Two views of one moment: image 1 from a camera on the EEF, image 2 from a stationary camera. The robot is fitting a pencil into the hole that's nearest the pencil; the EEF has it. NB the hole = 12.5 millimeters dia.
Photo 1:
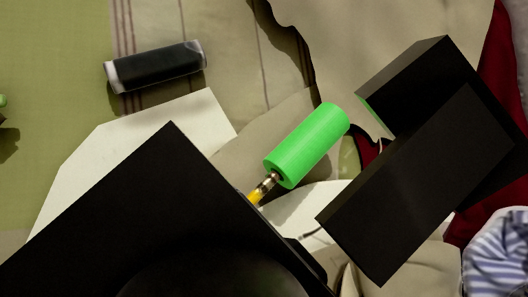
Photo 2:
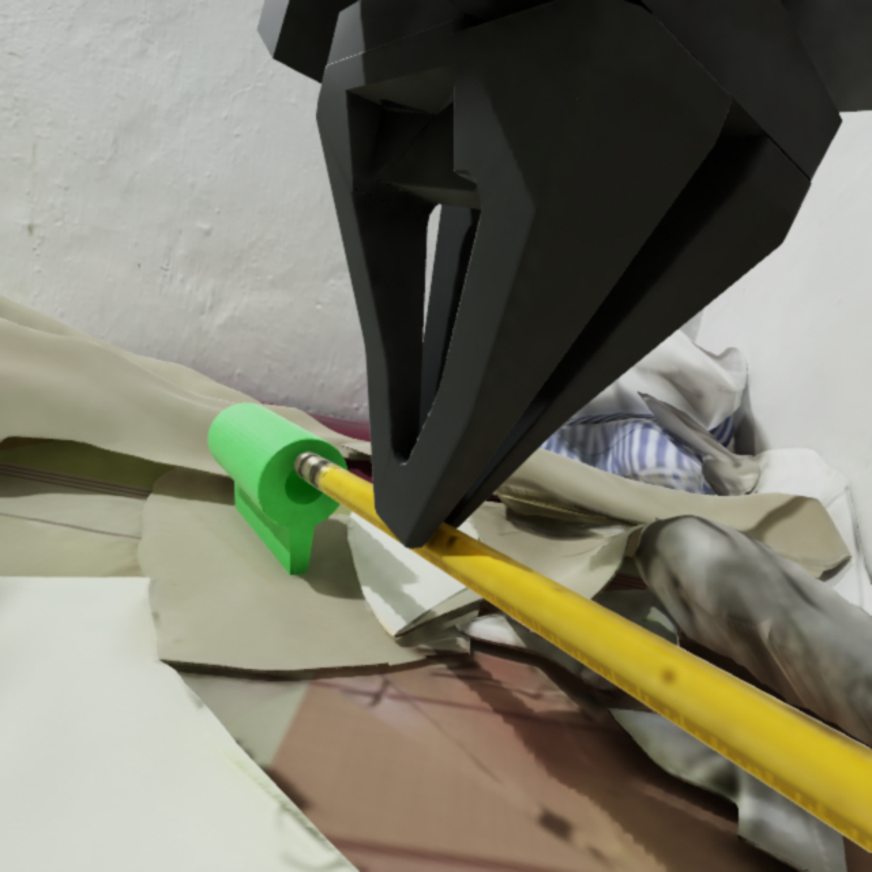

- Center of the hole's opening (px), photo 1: (277, 174)
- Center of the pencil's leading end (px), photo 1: (276, 174)
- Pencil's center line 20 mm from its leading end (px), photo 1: (255, 196)
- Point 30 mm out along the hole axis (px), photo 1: (246, 206)
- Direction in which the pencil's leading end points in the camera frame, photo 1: [0.67, -0.65, 0.35]
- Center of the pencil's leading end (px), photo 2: (306, 464)
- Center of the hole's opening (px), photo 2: (305, 484)
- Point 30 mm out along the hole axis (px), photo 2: (350, 519)
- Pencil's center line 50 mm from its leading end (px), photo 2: (398, 519)
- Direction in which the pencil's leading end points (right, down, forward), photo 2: [-0.59, -0.18, 0.79]
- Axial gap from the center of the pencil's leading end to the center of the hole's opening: 2.7 mm
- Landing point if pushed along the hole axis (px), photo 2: (302, 462)
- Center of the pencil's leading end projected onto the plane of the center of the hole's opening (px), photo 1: (278, 171)

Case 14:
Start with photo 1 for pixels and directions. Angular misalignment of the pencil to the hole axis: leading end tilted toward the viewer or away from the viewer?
Away

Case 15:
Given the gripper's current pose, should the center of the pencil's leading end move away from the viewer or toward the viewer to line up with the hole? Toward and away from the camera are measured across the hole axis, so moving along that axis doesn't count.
Away

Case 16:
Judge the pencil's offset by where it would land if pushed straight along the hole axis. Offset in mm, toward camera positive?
7.0 mm

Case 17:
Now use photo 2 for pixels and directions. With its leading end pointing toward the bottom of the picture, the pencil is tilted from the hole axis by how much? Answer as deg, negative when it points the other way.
+2

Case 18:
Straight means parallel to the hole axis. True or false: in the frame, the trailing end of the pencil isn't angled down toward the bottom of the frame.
True
